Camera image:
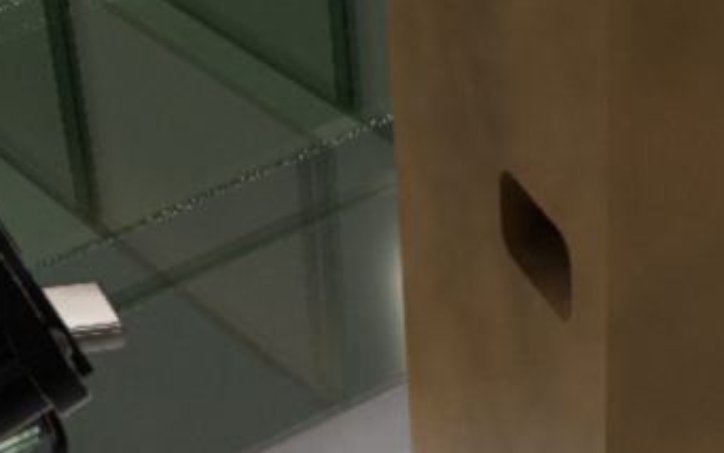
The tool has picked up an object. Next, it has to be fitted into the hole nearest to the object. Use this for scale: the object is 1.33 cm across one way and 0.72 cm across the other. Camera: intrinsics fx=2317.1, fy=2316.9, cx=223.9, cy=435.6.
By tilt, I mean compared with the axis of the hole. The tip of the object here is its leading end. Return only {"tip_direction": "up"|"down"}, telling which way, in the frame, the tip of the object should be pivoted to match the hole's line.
{"tip_direction": "up"}

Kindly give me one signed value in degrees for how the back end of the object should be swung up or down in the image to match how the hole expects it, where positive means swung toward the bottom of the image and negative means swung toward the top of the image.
+7°

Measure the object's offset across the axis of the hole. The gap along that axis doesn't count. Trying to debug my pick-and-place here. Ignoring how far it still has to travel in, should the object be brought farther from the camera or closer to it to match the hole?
Closer

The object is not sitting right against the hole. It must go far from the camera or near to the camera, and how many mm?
Near to the camera, by 4.2 mm.

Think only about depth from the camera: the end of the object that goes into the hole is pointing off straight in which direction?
Away from the camera

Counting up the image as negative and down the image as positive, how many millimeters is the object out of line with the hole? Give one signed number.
-3.2 mm

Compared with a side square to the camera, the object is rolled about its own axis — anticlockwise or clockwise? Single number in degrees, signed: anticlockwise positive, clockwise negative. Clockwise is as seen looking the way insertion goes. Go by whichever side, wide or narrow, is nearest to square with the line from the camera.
-34

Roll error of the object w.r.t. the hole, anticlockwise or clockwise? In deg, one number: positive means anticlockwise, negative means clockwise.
-2

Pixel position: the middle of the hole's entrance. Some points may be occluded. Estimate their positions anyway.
(534, 244)

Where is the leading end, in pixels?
(111, 313)

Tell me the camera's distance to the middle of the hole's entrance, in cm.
19.4 cm

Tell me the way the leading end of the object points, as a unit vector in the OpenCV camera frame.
[0.93, -0.13, 0.34]

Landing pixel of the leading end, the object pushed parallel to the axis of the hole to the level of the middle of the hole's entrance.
(509, 211)
